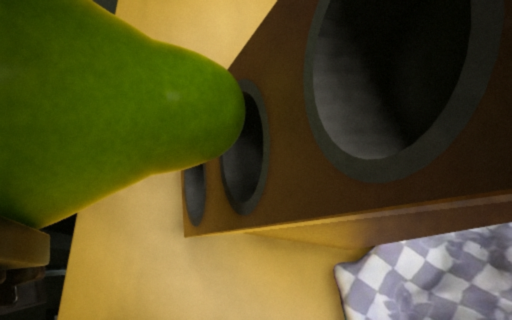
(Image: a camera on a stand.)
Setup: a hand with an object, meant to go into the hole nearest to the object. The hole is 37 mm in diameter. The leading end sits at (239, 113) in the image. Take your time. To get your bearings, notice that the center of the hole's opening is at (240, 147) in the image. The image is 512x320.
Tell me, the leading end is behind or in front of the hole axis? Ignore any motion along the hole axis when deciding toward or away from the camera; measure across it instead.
in front

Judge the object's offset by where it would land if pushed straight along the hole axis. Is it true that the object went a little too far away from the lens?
No

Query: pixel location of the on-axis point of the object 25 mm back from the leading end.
(157, 109)

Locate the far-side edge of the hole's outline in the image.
(222, 144)

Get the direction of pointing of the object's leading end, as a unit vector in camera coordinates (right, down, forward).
[0.91, -0.01, 0.41]

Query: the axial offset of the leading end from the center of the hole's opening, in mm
3.3

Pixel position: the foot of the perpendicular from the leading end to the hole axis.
(230, 147)

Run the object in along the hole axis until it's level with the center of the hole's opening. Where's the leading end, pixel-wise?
(249, 113)

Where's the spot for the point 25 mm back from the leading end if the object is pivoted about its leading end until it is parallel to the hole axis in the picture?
(157, 108)
